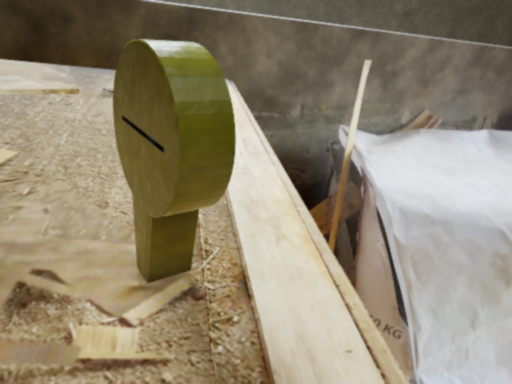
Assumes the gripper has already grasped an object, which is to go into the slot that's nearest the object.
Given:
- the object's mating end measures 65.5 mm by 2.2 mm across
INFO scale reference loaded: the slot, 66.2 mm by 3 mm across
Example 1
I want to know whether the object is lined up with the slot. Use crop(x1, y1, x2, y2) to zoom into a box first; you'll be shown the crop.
crop(0, 0, 240, 240)
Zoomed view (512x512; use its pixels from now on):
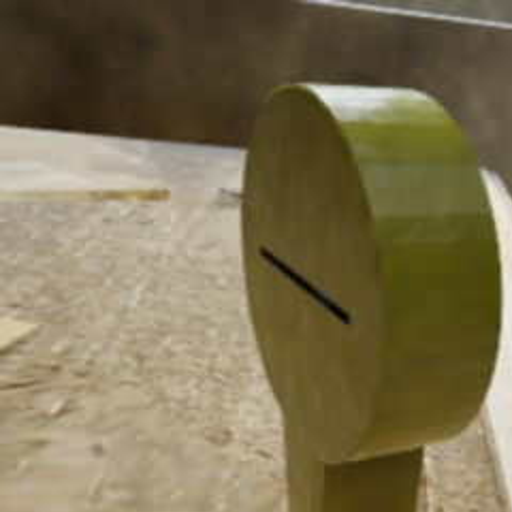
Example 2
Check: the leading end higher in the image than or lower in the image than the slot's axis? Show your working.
Leading end at [157, 168], slot at [300, 281]
Gap along the axis ≈ 36.9 mm
Pushed straight in, it lands at [308, 168]
Its miss has a component of 113.4 px toward the top of the picture
Scale that way ≈ 3.78 px/mm
Offset = 113.4 / 3.78 = 30.0 mm
Answer: higher
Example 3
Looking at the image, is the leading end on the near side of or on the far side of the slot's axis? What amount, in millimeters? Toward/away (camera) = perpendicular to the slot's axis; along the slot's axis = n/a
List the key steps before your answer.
Leading end at [157, 168], slot at [300, 281]
Gap along the axis ≈ 36.9 mm
Pushed straight in, it lands at [308, 168]
Its miss has a component of 19.1 px to the near side
Scale that way ≈ 1.33 px/mm
Offset = 19.1 / 1.33 = 14.4 mm
Answer: 14.4 mm to the near side
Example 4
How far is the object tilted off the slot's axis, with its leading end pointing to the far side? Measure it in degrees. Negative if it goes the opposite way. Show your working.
If it were straight, the object would be seen about 78° from end-on
It's seen about 86° from end-on
Its tail end leans 86 - 78 = 8° to the far side, so its leading end points to the near side
Answer: -8
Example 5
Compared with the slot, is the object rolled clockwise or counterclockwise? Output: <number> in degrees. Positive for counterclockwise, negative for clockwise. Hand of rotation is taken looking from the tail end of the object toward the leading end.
1
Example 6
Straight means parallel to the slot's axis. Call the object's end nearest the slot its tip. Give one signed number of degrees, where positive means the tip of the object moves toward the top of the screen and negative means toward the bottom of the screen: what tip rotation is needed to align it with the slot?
2
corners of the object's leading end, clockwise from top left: [145, 142], [172, 190], [172, 200], [146, 150]
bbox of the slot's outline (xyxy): [260, 245, 349, 326]
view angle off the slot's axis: 70 degrees
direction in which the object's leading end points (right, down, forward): [0.88, -0.10, 0.46]
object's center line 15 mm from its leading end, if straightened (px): [87, 168]
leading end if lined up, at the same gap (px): [161, 292]
